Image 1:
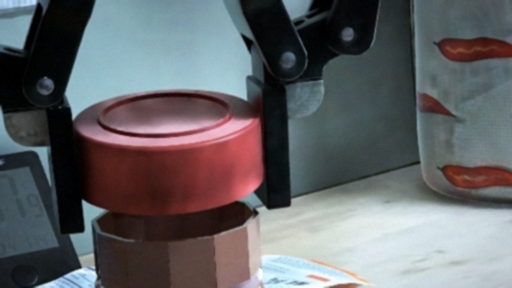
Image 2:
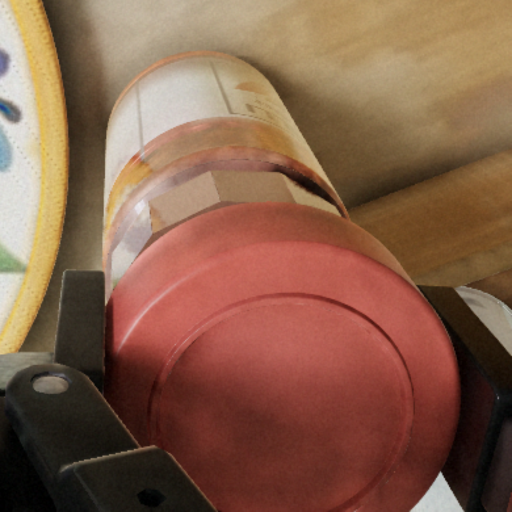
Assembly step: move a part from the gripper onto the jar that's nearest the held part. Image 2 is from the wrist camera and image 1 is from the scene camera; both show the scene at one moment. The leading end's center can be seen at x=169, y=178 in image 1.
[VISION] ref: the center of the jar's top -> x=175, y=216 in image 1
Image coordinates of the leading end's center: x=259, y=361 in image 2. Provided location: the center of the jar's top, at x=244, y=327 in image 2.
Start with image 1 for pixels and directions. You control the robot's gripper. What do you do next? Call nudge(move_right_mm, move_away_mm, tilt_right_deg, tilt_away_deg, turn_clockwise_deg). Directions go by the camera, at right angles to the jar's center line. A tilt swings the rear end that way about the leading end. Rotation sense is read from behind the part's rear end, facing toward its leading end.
nudge(0.9, -0.1, -1, 6, 0)
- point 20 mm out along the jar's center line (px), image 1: x=170, y=151
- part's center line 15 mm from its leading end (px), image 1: x=166, y=130
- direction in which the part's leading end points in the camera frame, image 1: [0.03, 0.94, 0.33]
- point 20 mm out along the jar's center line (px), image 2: x=262, y=386
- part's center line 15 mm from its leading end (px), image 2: x=275, y=402
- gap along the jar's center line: 11.7 mm
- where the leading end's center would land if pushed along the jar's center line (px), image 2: x=249, y=328
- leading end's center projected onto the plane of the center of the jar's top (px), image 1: x=172, y=216
